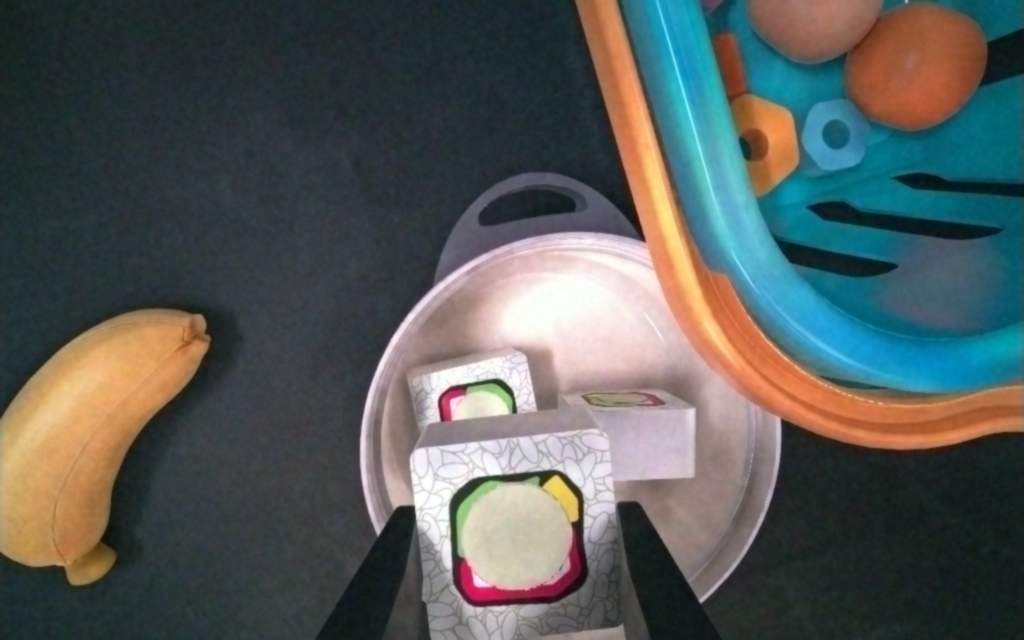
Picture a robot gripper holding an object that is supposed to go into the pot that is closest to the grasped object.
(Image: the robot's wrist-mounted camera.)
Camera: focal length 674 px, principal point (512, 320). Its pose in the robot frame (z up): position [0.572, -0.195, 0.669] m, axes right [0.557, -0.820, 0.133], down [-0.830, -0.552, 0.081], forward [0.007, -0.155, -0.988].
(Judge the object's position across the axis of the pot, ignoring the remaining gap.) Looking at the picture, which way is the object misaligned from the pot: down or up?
Down
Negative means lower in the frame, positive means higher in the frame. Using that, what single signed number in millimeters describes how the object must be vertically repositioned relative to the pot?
+1.0 mm
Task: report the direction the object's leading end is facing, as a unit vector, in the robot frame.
[0.05, -0.10, -0.99]
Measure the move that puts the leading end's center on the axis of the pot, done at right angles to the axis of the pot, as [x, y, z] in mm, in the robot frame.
[13.2, -17.5, 0.0]
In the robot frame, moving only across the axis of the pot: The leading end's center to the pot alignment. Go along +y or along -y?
-y
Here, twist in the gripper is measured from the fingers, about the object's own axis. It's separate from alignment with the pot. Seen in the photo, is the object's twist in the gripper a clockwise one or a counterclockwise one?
It's a counterclockwise twist.
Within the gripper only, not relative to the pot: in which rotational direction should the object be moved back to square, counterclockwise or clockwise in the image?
Clockwise
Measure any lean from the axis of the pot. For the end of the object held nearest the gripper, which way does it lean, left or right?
left
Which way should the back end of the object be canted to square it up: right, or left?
It should be canted right.
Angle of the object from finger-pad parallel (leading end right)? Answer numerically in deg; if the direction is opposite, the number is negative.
-3
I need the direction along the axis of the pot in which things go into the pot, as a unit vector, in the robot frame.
[0.00, 0.00, -1.00]
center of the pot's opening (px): (579, 448)
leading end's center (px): (516, 499)
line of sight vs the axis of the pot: 20 degrees
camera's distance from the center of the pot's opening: 18.4 cm
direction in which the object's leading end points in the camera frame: [-0.02, -0.07, 1.00]
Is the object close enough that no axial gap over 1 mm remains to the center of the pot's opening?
no
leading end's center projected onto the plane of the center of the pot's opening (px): (498, 455)
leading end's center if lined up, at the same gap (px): (615, 490)
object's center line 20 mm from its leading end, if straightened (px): (531, 537)
